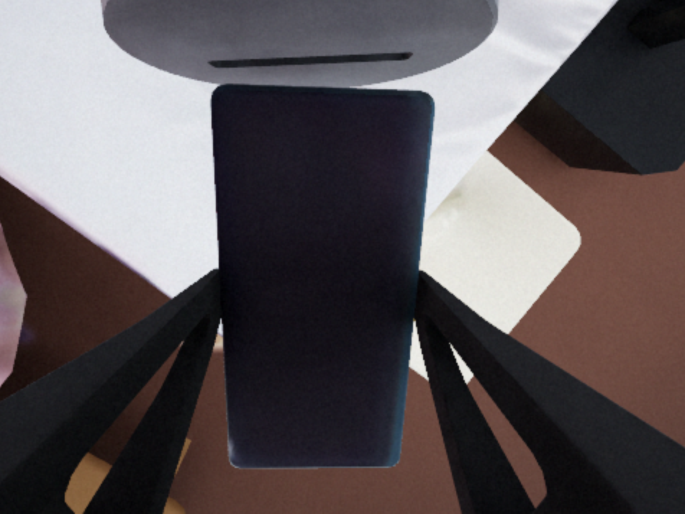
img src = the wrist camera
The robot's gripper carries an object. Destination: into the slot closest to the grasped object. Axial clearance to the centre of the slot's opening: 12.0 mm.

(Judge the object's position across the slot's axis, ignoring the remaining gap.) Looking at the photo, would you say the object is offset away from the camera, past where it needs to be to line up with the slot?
No
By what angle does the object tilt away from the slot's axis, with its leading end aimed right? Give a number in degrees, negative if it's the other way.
4
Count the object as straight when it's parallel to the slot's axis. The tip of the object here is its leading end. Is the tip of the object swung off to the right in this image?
Yes.
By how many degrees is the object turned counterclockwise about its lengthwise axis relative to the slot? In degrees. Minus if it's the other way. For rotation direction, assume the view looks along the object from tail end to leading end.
-1
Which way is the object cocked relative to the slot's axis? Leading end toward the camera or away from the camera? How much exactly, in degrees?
5 deg toward
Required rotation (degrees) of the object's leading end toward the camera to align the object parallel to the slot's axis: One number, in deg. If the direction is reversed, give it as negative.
-5
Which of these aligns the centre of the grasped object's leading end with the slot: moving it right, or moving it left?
Left
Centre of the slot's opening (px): [311, 60]
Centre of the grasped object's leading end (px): [324, 87]
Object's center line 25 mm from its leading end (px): [322, 163]
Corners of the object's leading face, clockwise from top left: [213, 82], [433, 90], [424, 92], [223, 85]
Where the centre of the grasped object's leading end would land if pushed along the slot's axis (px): [322, 49]
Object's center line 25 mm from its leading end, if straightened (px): [328, 164]
